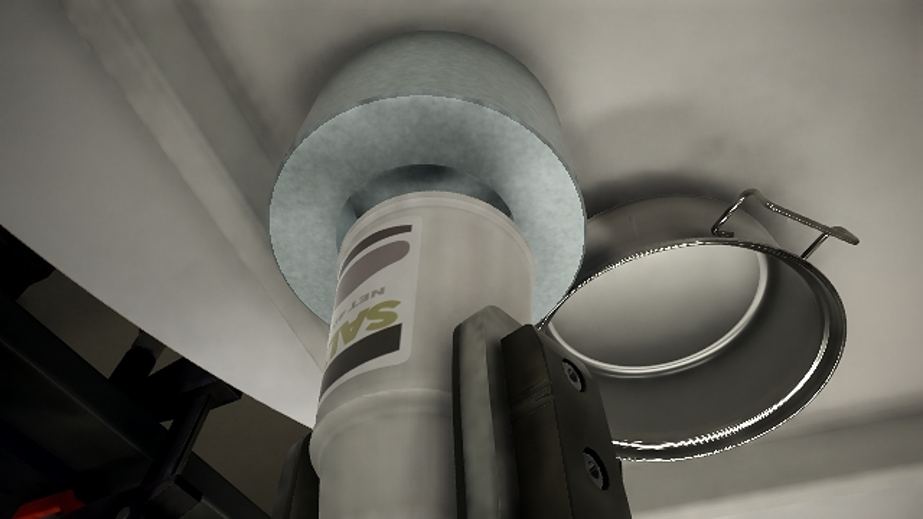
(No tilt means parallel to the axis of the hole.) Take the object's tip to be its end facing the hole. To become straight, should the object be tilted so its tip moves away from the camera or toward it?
It should be tilted so its tip moves away from the camera.
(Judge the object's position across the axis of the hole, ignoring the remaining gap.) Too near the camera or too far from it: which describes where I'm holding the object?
Too near the camera.
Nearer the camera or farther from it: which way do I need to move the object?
Farther from it.
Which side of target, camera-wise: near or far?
Near.
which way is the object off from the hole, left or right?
right
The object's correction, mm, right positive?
-2.9 mm
